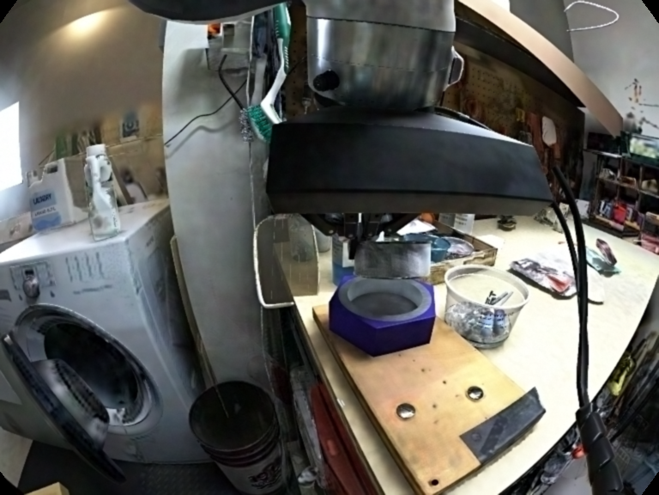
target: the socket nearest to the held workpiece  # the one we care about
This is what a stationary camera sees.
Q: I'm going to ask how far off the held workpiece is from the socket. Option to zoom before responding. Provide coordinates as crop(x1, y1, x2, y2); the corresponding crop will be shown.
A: crop(330, 190, 490, 350)
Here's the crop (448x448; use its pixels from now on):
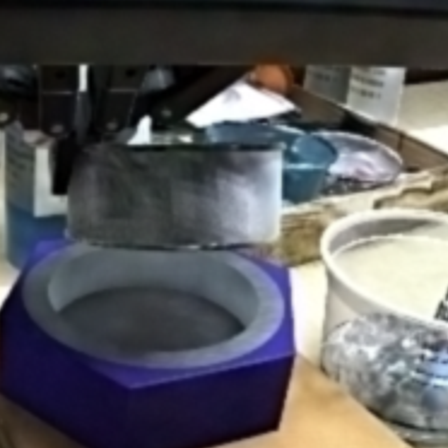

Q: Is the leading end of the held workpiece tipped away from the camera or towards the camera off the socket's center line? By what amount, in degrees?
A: 18 deg towards

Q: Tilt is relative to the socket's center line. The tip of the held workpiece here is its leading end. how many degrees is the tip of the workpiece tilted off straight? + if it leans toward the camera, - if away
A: +18°

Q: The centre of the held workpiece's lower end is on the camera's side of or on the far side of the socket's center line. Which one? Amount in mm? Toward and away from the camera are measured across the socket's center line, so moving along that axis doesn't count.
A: 3.0 mm to the camera's side

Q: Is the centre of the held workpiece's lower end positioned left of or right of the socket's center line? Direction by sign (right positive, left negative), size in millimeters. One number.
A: +5.3

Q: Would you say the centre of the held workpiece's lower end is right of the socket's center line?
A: yes

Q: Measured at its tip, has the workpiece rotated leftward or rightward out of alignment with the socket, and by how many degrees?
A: Rightward, 4°

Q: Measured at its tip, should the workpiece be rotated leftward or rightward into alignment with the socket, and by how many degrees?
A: Leftward, 4°

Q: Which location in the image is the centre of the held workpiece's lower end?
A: (173, 235)

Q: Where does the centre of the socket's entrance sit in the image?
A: (154, 291)

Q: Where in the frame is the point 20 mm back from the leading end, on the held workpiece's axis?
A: (174, 184)

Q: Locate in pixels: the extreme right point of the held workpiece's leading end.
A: (280, 237)

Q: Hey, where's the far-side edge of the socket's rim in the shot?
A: (159, 244)

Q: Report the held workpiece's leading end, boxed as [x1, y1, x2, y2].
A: [64, 223, 281, 252]

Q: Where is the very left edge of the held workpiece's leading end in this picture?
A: (65, 233)

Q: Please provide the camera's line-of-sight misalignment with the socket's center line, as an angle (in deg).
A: 60

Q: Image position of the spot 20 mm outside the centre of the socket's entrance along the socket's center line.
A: (158, 247)

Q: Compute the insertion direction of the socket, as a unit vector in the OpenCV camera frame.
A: [0.01, 0.94, 0.35]

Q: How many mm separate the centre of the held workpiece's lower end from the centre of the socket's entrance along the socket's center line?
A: 27.1 mm

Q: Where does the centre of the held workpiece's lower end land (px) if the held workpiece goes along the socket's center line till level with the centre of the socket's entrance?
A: (167, 296)
